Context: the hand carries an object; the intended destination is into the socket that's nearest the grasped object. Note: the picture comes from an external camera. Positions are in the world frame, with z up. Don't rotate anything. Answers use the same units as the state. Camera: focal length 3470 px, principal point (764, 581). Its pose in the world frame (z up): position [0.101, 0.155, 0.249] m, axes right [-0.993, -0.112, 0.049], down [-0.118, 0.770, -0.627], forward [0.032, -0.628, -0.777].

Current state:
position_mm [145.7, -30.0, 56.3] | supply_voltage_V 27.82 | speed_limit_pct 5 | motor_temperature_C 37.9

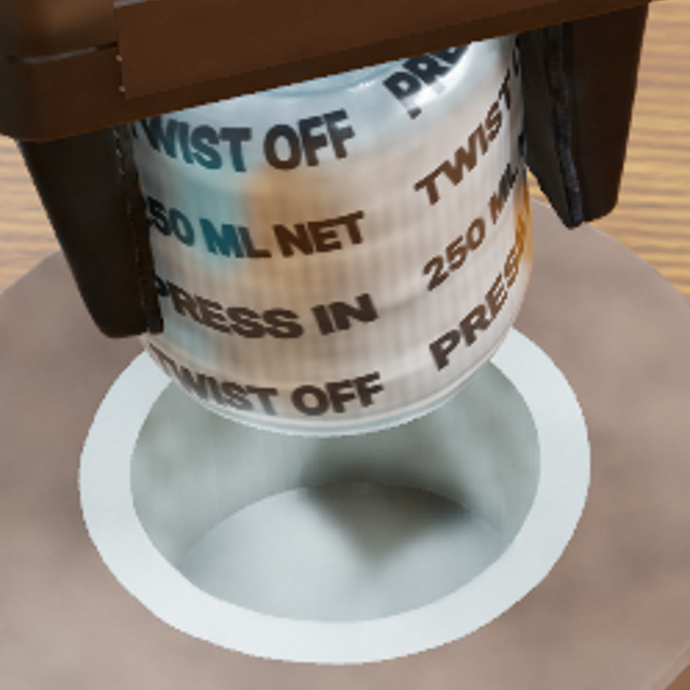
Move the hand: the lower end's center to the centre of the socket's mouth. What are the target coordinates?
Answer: [144.8, -24.4, 41.4]
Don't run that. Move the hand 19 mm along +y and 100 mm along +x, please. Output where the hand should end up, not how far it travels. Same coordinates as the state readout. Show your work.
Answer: Now at [145.7, -30.0, 56.3]
Move by [100.0, 19.0, 0.0]
x: 145.7 + 100.0 = 245.7
y: -30.0 + 19.0 = -11.0
z: 56.3 + 0.0 = 56.3
Final answer: [245.7, -11.0, 56.3]
